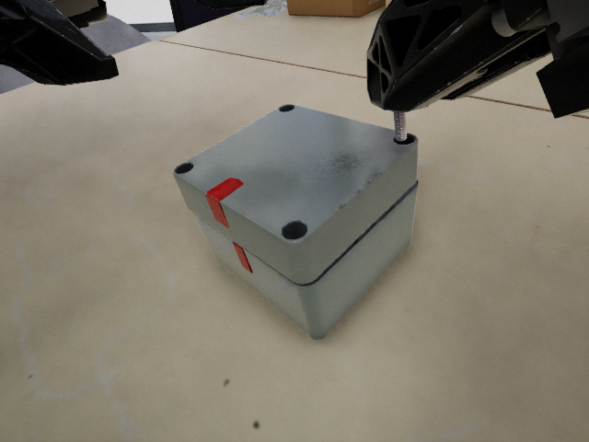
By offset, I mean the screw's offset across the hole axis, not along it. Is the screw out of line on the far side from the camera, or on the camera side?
On the camera side, 4.5 mm.

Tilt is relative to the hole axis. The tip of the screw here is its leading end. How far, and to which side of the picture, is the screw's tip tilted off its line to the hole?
7° to the right

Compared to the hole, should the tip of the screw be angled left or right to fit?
Left.

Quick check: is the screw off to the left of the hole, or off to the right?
It's off to the left.

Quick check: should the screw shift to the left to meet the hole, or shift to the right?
It should shift to the right.

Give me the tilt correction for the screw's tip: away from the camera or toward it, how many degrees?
Away from the camera, 11°

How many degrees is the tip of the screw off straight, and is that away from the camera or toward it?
11°, toward the camera

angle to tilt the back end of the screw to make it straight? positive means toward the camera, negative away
+11°
